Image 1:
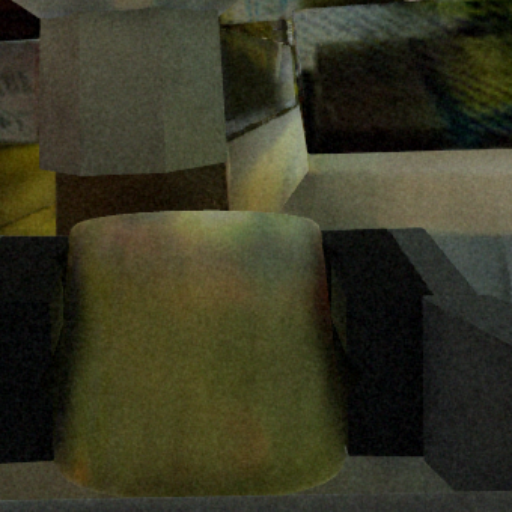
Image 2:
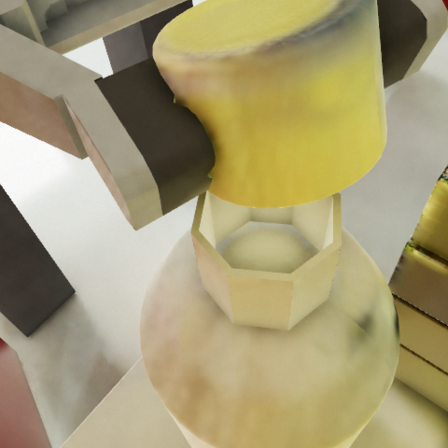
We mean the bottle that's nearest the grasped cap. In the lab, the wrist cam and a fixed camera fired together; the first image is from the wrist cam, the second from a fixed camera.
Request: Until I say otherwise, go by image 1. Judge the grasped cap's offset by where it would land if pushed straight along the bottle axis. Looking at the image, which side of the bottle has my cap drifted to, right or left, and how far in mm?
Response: Right, 7.7 mm
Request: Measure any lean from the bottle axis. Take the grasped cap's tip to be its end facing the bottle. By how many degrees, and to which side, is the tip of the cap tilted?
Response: 2.4° to the right
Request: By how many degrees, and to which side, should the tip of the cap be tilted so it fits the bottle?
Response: 2.4° to the left
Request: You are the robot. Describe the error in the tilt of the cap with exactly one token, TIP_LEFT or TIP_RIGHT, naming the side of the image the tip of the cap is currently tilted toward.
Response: TIP_RIGHT
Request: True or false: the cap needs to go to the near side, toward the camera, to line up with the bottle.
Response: False
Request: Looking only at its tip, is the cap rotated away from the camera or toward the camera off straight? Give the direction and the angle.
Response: Away from the camera, 17.7°
